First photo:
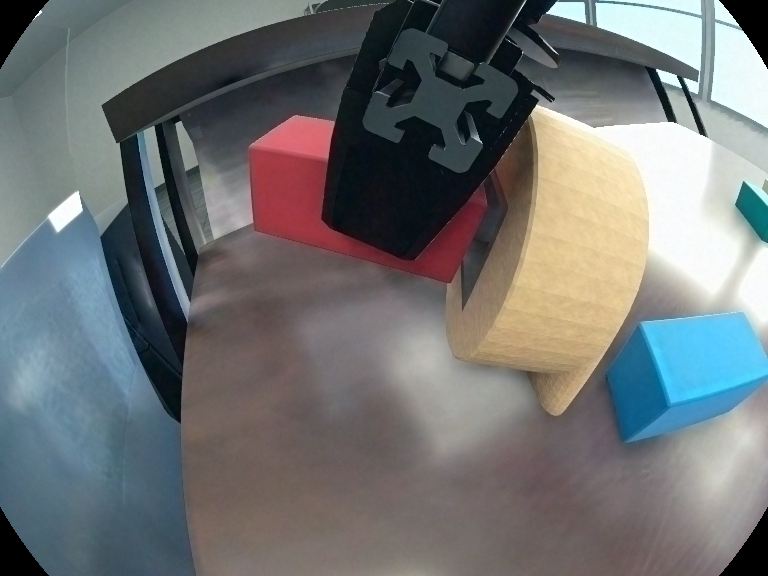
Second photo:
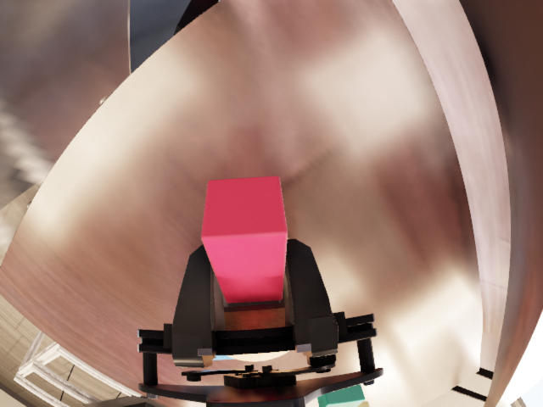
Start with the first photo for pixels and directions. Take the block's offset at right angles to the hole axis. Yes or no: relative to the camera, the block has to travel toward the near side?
Yes
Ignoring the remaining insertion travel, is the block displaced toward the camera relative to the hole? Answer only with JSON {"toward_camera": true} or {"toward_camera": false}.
{"toward_camera": false}
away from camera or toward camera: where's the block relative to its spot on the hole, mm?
away from camera, 1.6 mm
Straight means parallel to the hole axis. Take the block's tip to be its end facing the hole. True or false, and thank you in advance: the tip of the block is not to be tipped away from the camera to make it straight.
True
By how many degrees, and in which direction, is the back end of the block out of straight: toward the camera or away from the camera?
2°, toward the camera
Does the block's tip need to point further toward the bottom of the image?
No
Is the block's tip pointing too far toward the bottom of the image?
Yes
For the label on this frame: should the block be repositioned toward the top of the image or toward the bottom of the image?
Bottom
